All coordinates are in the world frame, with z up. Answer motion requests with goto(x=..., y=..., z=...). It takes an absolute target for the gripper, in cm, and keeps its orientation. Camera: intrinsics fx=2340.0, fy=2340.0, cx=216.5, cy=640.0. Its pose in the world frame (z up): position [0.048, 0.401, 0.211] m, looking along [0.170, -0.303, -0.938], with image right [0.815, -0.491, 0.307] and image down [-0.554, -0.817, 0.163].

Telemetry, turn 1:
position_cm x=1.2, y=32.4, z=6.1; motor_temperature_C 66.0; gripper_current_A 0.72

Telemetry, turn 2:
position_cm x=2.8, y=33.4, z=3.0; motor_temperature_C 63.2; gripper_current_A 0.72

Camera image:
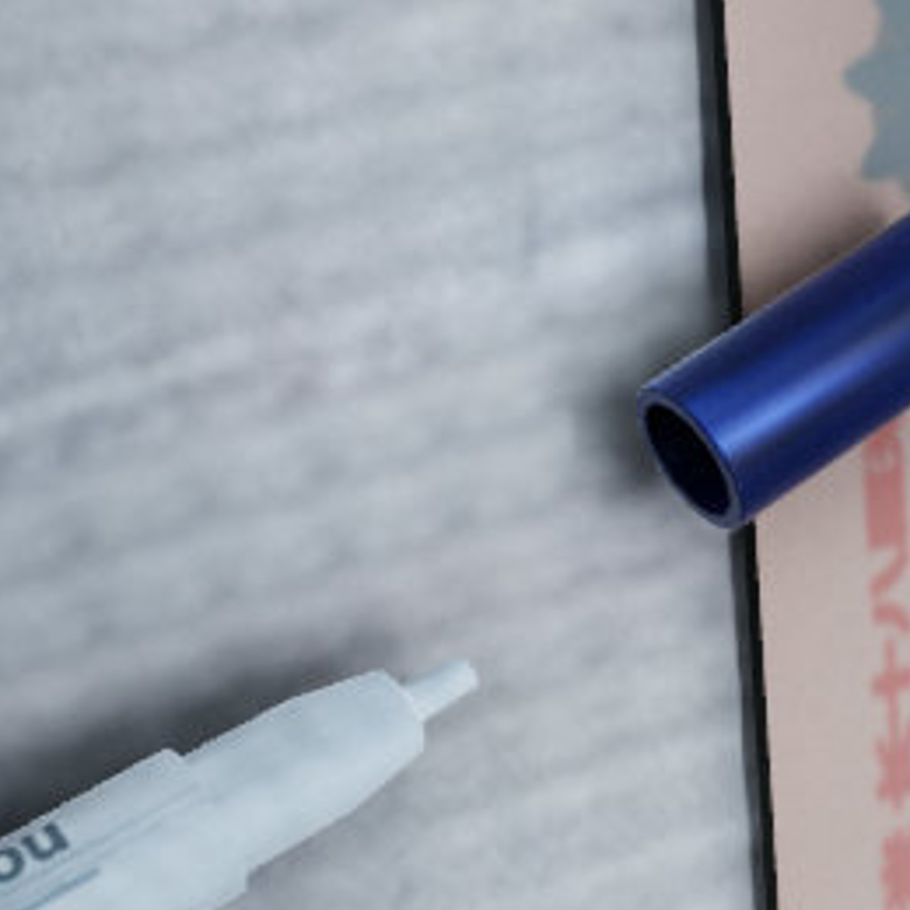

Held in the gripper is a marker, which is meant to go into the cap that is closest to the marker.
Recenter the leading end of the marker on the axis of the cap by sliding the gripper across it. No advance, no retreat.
goto(x=2.8, y=33.9, z=3.1)
